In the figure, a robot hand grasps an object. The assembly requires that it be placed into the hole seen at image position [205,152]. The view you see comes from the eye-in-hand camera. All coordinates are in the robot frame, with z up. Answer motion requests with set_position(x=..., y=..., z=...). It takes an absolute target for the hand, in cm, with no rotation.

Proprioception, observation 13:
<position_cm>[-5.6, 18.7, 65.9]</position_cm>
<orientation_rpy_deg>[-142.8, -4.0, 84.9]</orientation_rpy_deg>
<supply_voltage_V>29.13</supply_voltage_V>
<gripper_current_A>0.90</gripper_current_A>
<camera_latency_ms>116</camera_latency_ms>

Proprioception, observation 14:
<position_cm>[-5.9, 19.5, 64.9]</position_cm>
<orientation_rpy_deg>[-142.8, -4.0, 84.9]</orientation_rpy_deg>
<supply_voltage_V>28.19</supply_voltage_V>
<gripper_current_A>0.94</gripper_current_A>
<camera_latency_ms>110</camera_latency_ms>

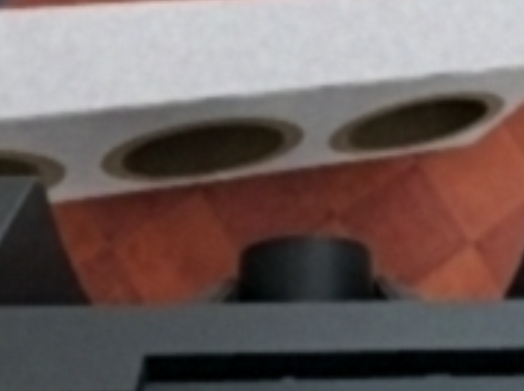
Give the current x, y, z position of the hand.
[-5.9, 19.5, 64.9]
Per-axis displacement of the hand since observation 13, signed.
[-0.3, 0.8, -1.0]
